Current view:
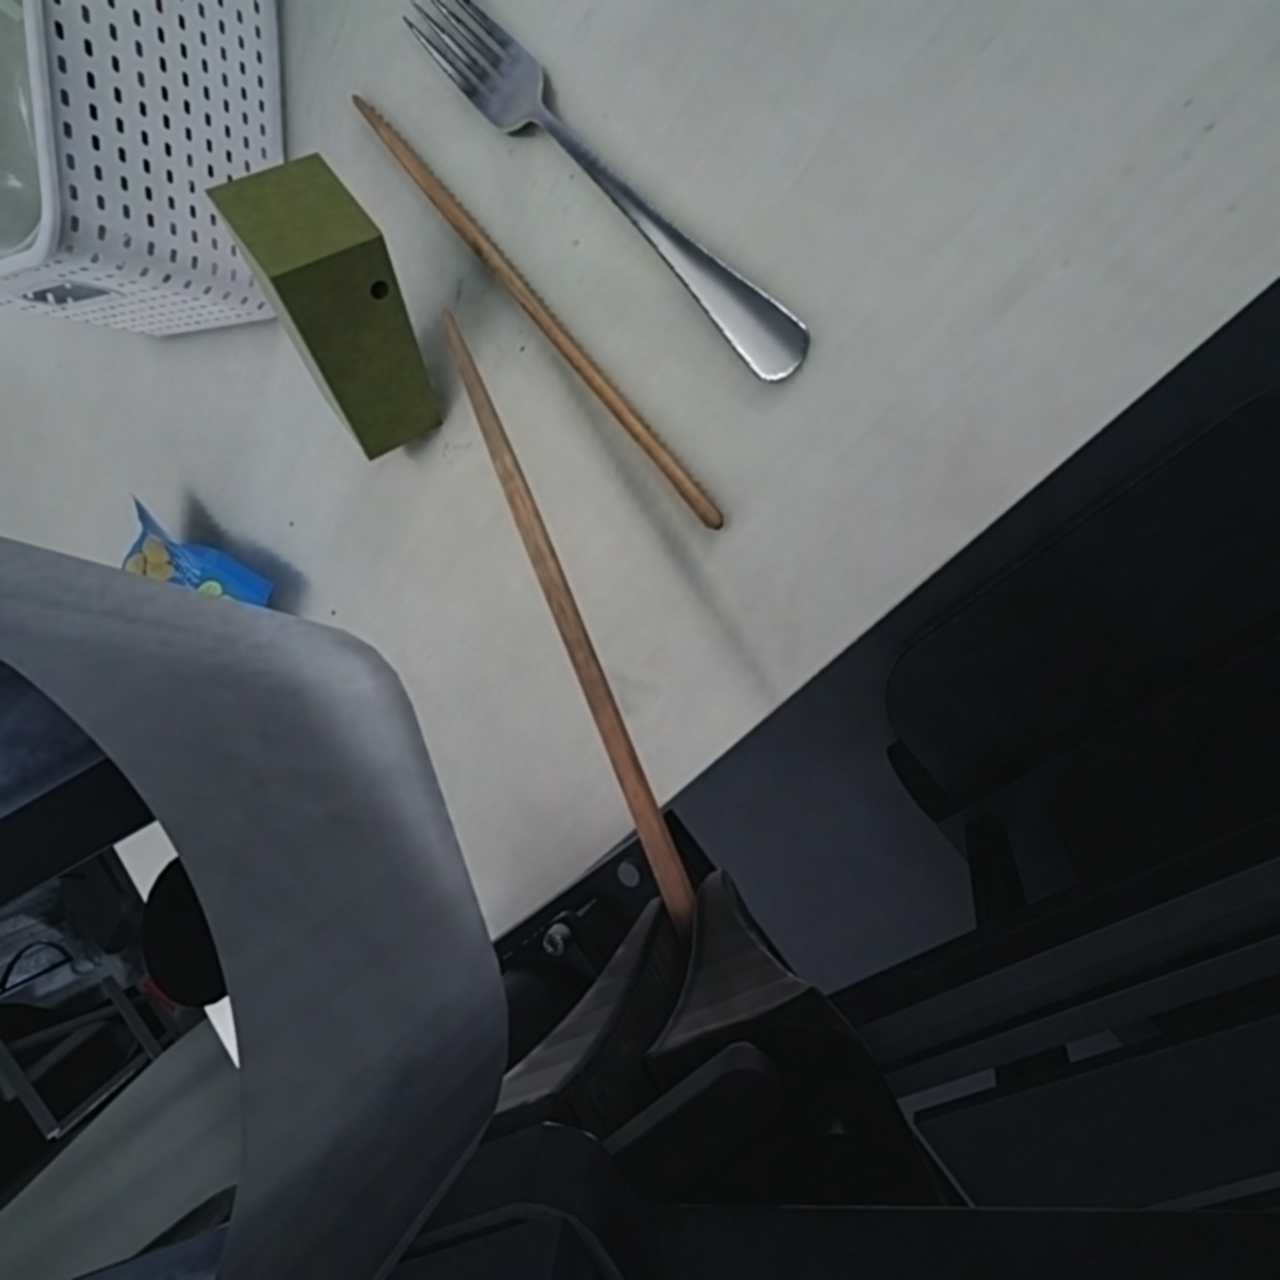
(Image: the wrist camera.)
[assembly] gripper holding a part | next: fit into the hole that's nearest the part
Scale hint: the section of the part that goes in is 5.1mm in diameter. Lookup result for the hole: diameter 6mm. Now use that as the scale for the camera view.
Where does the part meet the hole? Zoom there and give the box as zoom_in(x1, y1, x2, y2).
zoom_in(320, 160, 540, 380)
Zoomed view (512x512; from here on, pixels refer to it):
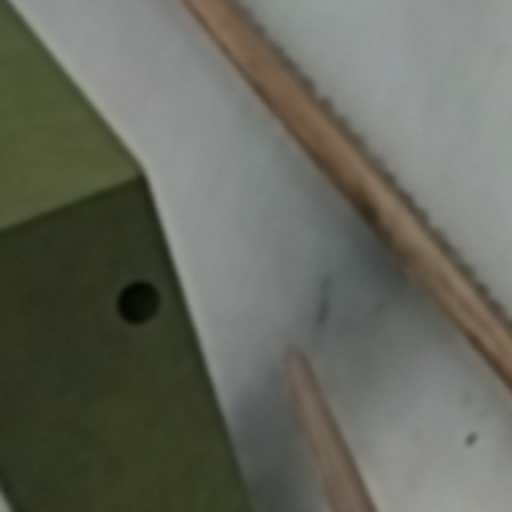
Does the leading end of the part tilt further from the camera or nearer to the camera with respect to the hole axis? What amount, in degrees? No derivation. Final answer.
further, 9 degrees
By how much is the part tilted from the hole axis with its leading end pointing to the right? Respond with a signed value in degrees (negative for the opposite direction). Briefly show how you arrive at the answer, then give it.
Leading end at [288, 347]
30 mm back along its center line: [353, 509]
If it were straight, that would be at [412, 501]
The difference has a component of 51.7 px to the left
At about 7.71 px/mm, that's 51.7 / 7.71 = 6.7 mm
Its back end leans asin(6.7 / 30) = 13° that way, so its leading end points to the right
Answer: 13
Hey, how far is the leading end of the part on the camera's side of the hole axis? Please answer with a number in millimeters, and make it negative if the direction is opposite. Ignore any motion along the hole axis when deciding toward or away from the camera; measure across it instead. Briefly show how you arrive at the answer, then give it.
Leading end at [288, 347], hole at [139, 303]
Gap along the axis ≈ 17.5 mm
Pushed straight in, it lands at [220, 262]
Its miss has a component of 22.5 px further from the camera
Scale that way ≈ 6.71 px/mm
Offset = 22.5 / 6.71 = 3.4 mm
Answer: -3.4
